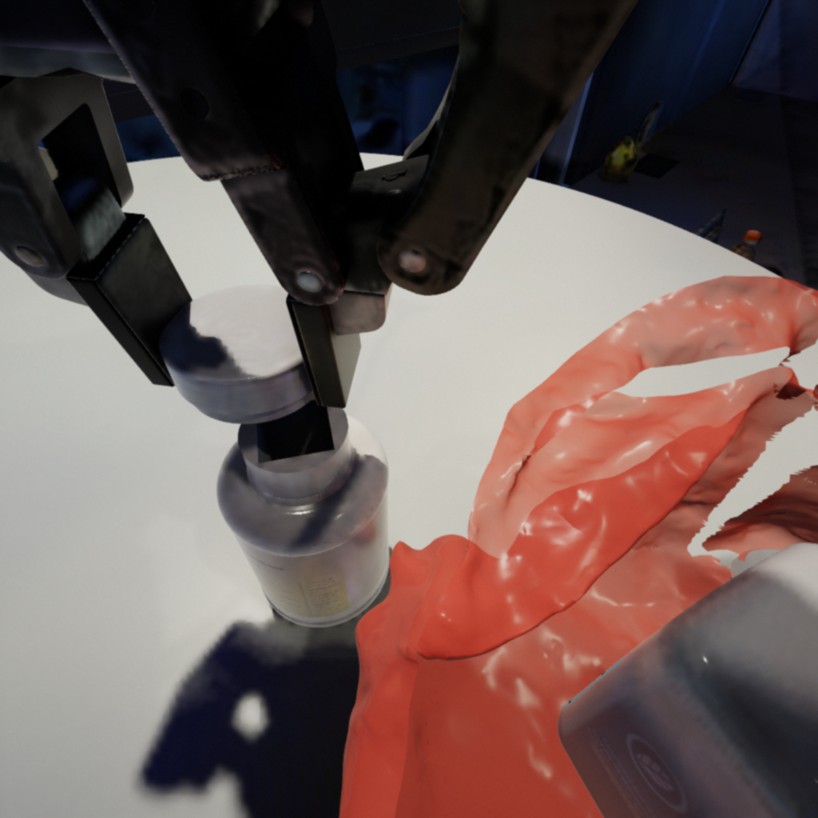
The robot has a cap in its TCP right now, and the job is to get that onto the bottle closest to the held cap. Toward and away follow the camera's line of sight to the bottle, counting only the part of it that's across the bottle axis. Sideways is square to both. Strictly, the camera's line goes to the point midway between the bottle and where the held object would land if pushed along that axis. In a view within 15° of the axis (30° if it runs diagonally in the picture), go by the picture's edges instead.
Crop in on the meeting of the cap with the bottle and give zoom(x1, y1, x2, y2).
zoom(170, 290, 430, 550)
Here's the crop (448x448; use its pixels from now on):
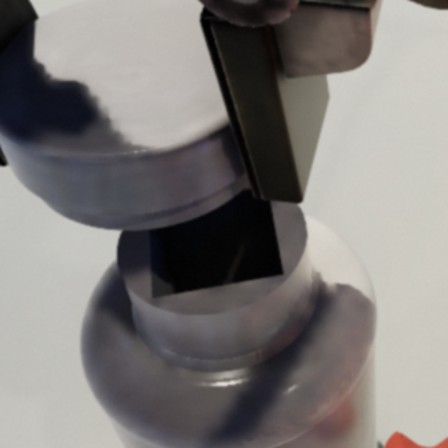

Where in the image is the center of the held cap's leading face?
(152, 144)

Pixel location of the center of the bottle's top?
(213, 238)

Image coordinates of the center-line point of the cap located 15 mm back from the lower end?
(131, 66)

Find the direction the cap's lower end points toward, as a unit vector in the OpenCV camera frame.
[-0.04, 0.69, 0.72]

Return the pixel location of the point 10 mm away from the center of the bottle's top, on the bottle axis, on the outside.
(203, 197)

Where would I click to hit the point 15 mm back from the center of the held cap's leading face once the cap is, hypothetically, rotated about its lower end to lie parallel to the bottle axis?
(129, 67)

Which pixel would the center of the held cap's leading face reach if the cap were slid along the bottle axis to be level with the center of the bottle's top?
(174, 220)

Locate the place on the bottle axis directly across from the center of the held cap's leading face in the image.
(195, 162)

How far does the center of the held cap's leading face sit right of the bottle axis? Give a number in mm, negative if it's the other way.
-5.5

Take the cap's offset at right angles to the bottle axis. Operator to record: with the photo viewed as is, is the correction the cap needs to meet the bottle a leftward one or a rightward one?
Rightward

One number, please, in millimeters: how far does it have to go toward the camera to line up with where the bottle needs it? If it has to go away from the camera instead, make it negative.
+6.3 mm

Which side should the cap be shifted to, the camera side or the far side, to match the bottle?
The camera side, 6.3 mm.
